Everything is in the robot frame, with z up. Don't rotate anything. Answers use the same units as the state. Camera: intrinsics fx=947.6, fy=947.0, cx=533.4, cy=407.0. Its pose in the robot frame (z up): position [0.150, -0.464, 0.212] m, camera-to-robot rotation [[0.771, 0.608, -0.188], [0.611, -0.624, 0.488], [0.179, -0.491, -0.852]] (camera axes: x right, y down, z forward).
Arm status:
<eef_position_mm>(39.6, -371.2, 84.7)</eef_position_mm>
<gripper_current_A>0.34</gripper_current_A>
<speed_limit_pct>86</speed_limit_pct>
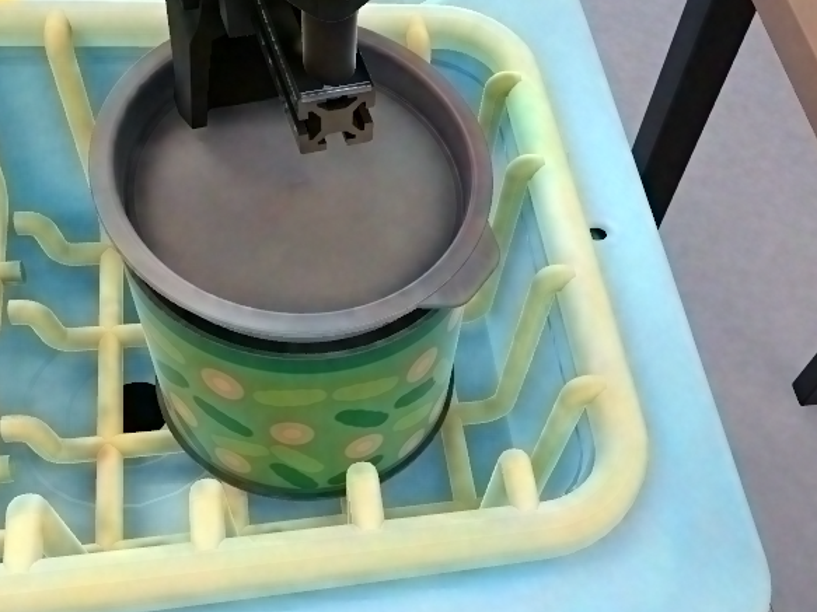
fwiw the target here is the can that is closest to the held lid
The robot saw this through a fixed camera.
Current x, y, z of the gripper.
(39.6, -371.2, 84.7)

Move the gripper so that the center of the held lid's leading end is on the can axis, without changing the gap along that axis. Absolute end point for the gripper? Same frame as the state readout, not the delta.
(39.5, -370.8, 84.7)

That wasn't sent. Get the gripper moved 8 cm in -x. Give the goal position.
(-40.4, -371.2, 84.7)
